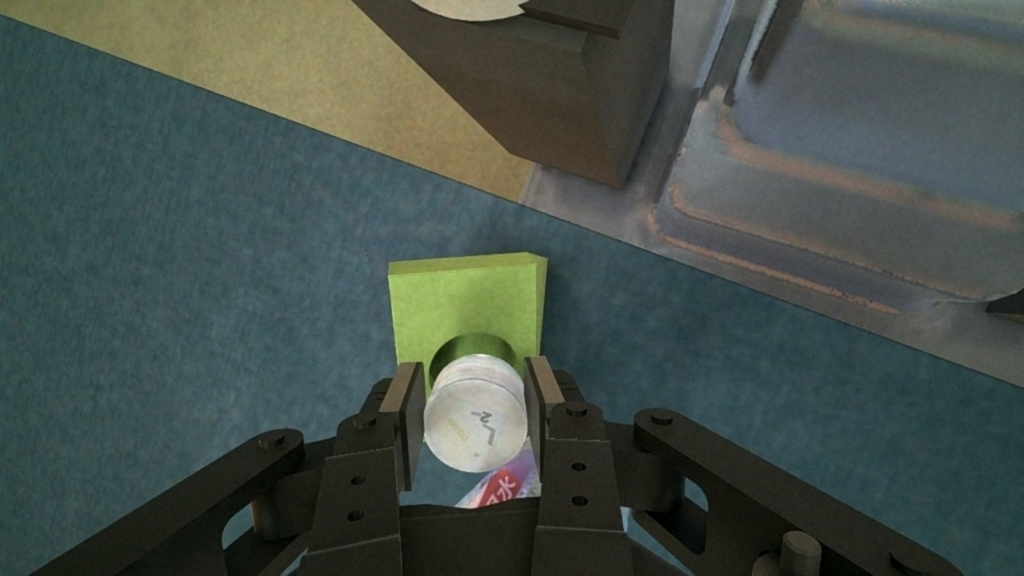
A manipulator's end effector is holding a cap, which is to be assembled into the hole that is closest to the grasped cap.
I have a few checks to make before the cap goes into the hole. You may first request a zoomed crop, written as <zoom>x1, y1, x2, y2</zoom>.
<zoom>380, 290, 560, 470</zoom>
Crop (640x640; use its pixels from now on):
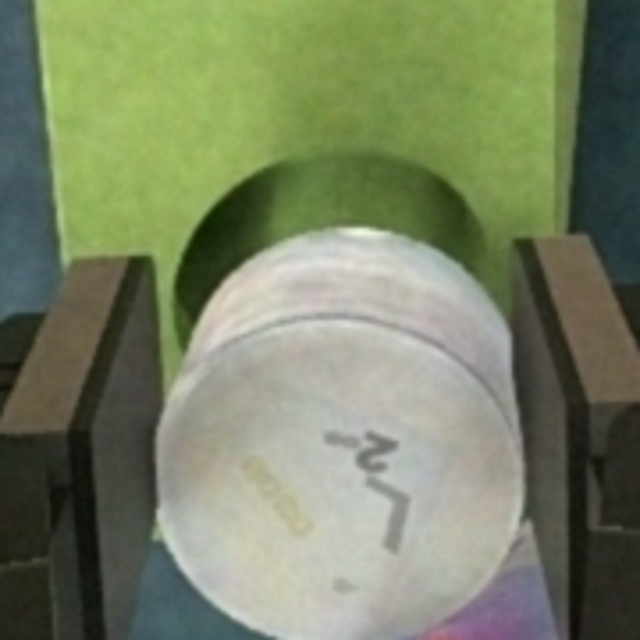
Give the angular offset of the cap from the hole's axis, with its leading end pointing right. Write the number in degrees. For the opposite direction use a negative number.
11.1
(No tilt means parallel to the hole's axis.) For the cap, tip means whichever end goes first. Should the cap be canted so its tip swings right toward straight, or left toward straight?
Left
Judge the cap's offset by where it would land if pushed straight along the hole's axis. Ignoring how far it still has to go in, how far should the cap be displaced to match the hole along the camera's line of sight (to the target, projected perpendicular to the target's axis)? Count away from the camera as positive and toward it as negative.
-2 mm
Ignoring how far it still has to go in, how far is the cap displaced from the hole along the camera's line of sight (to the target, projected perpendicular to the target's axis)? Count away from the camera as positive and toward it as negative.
+2 mm
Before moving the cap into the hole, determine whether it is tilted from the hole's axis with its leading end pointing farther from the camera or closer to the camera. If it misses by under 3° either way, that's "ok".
Farther
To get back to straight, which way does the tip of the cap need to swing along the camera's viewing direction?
Toward the camera
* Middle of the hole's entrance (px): x=335, y=295
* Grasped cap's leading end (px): x=353, y=378
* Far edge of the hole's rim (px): x=373, y=425
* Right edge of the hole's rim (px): x=489, y=247
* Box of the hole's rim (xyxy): [173, 148, 492, 434]
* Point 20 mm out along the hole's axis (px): x=365, y=398
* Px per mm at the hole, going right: 9.5
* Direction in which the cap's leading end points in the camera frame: [0.00, -0.24, 0.97]
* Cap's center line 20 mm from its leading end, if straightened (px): x=388, y=499
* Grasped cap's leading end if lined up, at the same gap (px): x=355, y=362
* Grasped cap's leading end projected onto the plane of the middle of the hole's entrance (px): x=334, y=310
